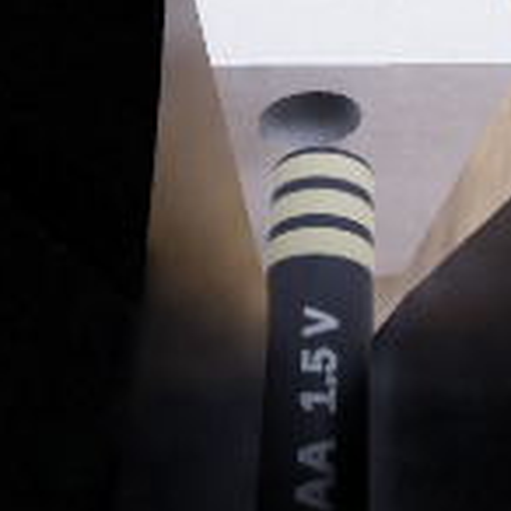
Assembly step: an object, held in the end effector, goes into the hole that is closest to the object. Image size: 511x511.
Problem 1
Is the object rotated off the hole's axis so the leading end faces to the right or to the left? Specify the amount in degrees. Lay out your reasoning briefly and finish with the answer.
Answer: Leading end at [323, 166]
30 mm back along its center line: [312, 470]
If it were straight, that would be at [362, 477]
The difference has a component of 47.7 px to the left
At about 12.15 px/mm, that's 47.7 / 12.15 = 3.9 mm
Its back end leans asin(3.9 / 30) = 7° that way, so its leading end points to the right
Final answer: 7 degrees right
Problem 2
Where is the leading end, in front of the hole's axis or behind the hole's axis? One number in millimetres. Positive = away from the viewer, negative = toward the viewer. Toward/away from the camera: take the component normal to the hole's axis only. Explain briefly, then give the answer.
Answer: Leading end at [323, 166], hole at [310, 121]
Gap along the axis ≈ 7.4 mm
Pushed straight in, it lands at [315, 104]
Its miss has a component of 16.0 px toward the viewer
Scale that way ≈ 5.06 px/mm
Offset = 16.0 / 5.06 = 3.2 mm
Final answer: -3.2
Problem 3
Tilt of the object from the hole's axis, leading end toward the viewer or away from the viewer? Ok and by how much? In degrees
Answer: 7 degrees away
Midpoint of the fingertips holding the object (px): [308, 383]
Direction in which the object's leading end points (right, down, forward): [0.03, -0.83, 0.56]
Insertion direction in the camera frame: [-0.11, -0.88, 0.46]
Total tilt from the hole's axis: 10 degrees
